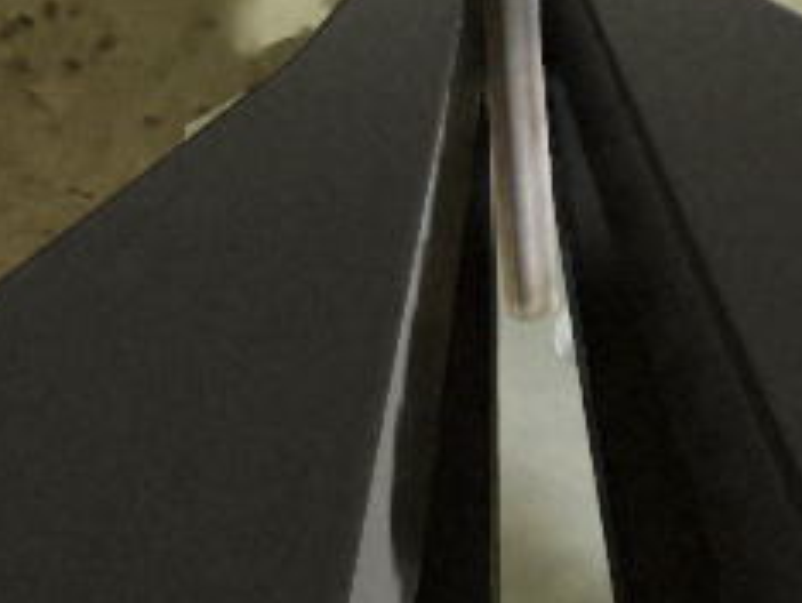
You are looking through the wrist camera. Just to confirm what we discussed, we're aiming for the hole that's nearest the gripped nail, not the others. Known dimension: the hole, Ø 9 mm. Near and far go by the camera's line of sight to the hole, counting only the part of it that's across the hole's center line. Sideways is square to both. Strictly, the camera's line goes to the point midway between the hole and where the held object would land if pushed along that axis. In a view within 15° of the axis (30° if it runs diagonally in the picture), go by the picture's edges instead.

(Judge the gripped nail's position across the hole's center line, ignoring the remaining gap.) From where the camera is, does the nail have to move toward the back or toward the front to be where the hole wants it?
back
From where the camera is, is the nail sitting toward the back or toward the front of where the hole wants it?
front
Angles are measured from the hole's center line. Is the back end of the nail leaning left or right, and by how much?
Right, 15°
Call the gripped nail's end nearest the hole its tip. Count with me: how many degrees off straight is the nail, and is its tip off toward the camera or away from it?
2 degrees, toward the camera.
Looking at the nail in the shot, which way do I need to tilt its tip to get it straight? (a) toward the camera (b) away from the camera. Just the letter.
b
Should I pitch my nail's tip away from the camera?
Yes.
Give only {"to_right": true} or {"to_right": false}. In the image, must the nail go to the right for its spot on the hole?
{"to_right": true}
